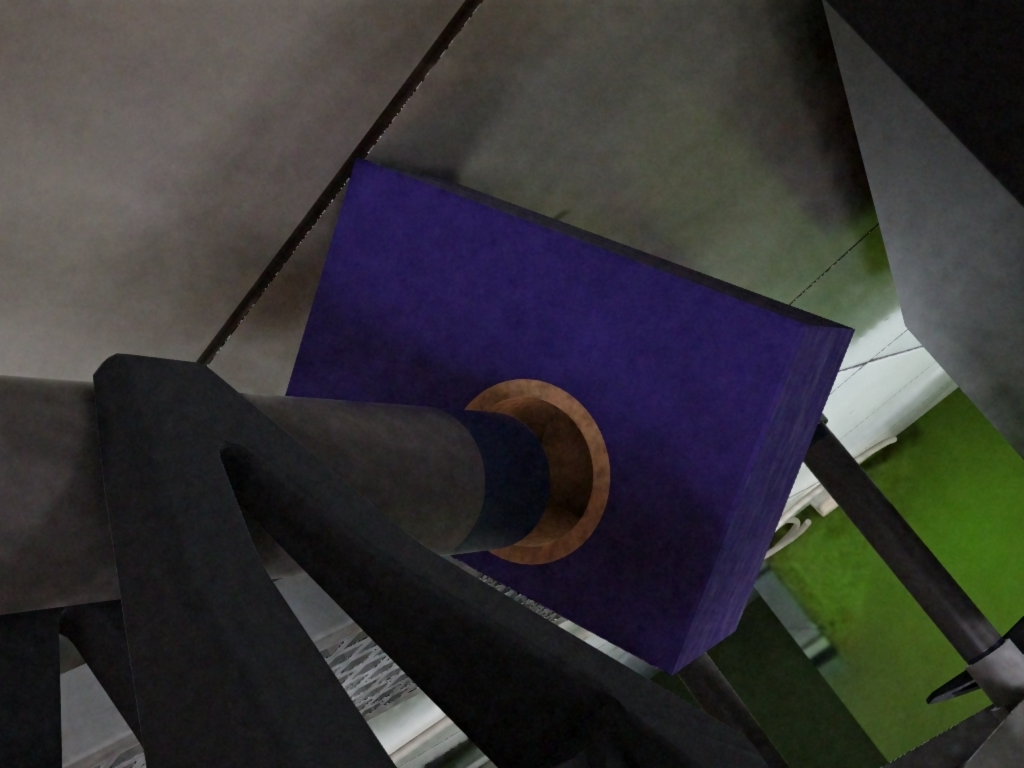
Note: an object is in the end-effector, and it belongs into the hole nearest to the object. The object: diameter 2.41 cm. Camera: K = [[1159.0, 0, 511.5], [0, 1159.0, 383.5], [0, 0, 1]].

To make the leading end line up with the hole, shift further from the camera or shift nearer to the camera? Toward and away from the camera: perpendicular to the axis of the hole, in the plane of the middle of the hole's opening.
further
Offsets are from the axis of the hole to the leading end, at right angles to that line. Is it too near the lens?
Yes
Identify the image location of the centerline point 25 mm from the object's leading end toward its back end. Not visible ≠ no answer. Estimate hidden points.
(409, 482)
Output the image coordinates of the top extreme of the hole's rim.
(510, 398)
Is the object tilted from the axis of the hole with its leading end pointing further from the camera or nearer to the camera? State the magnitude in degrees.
0°
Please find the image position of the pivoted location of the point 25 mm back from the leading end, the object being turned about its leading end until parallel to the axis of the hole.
(413, 495)
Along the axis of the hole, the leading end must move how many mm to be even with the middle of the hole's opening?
18.6 mm
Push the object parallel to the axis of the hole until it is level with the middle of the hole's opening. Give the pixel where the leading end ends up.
(538, 470)
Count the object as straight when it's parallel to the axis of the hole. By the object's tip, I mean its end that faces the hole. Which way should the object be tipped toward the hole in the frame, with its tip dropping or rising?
rising
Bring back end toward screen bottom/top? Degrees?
Toward screen bottom, 5°
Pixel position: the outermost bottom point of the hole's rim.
(539, 546)
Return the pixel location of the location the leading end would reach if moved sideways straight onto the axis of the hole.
(475, 481)
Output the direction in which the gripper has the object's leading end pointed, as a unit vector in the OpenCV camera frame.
[0.49, 0.06, 0.87]
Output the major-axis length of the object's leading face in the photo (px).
137
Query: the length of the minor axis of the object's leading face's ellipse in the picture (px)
117
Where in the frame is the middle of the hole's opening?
(524, 471)
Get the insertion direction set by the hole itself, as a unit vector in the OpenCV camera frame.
[0.47, -0.02, 0.88]
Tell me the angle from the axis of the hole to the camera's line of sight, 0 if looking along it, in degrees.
28
